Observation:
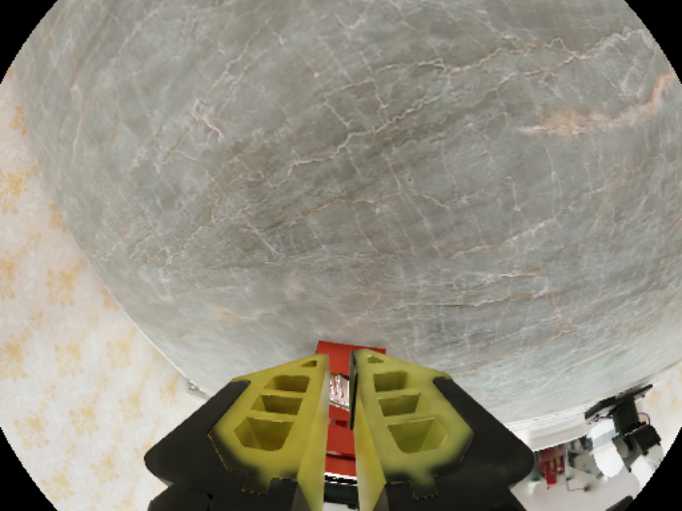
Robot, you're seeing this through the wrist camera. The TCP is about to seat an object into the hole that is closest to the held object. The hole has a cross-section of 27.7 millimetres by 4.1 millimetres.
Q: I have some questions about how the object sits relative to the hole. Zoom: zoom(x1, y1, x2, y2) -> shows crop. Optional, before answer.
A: zoom(300, 310, 440, 450)
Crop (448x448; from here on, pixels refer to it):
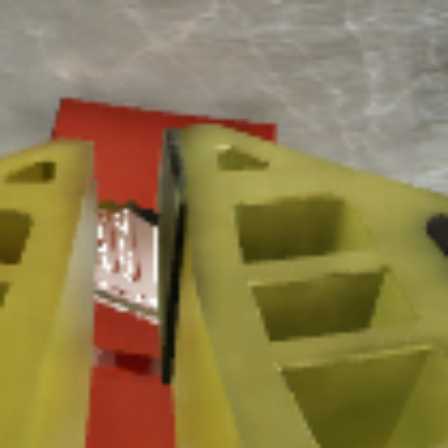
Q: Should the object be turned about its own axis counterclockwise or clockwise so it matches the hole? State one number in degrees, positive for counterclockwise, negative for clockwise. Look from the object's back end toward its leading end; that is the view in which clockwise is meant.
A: 12
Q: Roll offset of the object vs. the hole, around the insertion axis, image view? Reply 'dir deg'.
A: cw 12
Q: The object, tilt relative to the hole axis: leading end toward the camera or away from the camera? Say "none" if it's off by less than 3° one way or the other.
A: Away
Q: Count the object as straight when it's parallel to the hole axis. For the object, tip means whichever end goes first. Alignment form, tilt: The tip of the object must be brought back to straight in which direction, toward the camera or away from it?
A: The tip must be brought back 5° toward the camera.
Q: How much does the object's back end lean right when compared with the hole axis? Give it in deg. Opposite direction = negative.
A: 0
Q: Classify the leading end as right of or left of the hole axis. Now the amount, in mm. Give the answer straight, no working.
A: Right, 0.3 mm
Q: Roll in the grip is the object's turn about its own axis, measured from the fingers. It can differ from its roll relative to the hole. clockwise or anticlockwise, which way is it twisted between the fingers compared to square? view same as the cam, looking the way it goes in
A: clockwise
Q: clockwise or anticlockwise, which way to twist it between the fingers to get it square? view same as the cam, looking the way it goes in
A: anticlockwise
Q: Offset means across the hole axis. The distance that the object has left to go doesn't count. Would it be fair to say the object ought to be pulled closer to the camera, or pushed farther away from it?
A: pulled
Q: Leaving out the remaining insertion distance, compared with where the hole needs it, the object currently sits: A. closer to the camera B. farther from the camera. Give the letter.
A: B
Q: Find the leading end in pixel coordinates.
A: [134, 309]
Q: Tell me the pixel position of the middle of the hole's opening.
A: [137, 364]
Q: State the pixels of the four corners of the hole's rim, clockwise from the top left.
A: [67, 342], [211, 364], [208, 383], [63, 361]
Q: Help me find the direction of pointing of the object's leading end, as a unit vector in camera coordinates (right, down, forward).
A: [0.02, 0.73, 0.69]
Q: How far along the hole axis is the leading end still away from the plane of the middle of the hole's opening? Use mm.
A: Hard to tell from nearly end-on: roughly 17 to 35 mm. A side view would settle it.
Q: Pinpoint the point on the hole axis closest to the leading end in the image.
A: [134, 327]
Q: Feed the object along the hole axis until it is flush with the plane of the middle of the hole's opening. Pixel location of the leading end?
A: [137, 348]
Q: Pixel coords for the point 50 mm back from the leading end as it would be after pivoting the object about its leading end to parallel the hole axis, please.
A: [126, 178]
